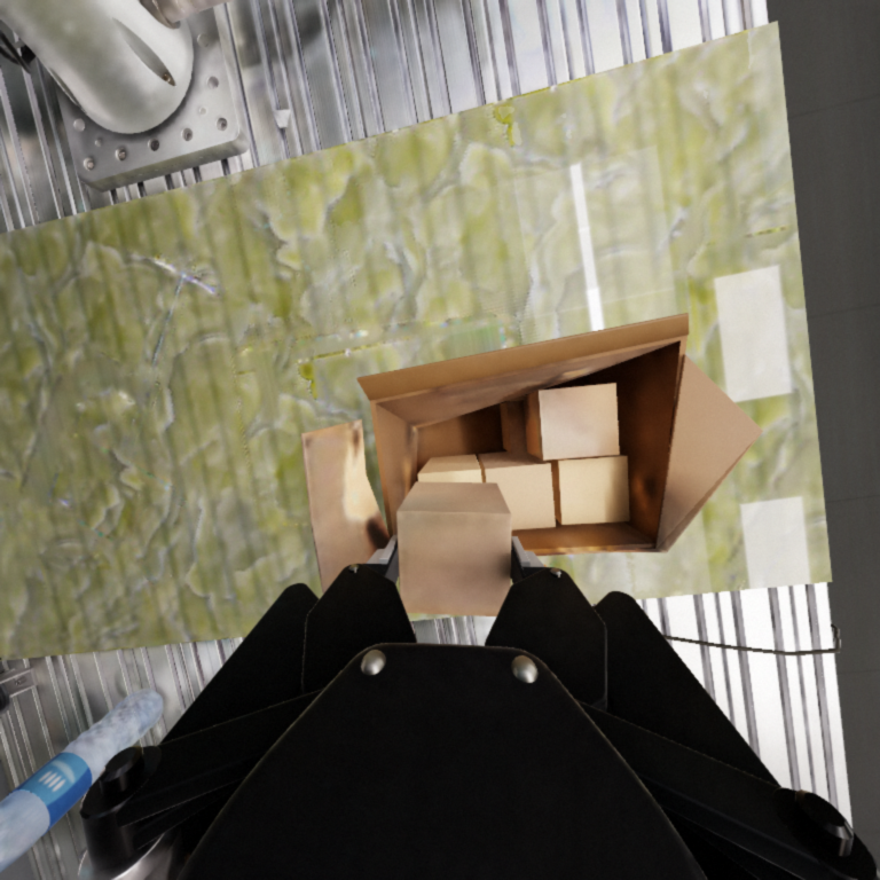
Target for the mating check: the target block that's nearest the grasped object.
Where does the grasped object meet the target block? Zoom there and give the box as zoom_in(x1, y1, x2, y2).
zoom_in(400, 420, 570, 590)
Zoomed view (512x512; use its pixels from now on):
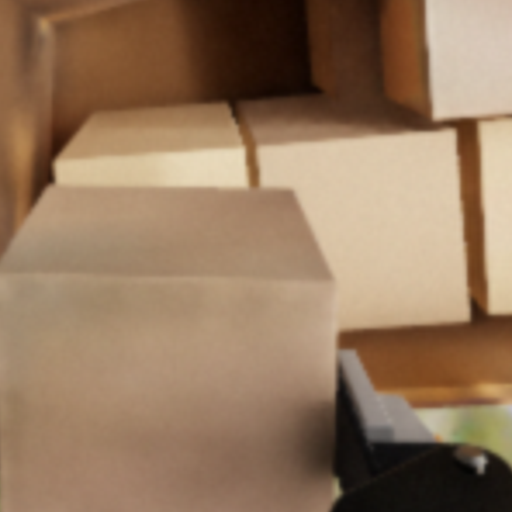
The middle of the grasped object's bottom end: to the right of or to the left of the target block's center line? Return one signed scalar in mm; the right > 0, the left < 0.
5
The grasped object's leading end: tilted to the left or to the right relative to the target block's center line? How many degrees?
1° left
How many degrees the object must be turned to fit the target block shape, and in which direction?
4° counterclockwise
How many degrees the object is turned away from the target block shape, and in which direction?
4° clockwise
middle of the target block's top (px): [155, 249]
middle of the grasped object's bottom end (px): [171, 301]
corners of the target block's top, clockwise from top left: [52, 160], [246, 148], [259, 339], [68, 347]
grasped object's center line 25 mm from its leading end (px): [170, 352]
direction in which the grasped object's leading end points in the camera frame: [0.06, -0.14, 0.99]
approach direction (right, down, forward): [0.08, -0.07, 0.99]
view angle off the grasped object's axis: 24°
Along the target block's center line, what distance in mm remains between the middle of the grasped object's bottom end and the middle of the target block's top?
Hard to tell from this far: about 35 to 61 mm. A closer look would settle it.
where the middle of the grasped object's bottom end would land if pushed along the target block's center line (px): [174, 243]
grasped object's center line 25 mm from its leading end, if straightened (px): [168, 344]
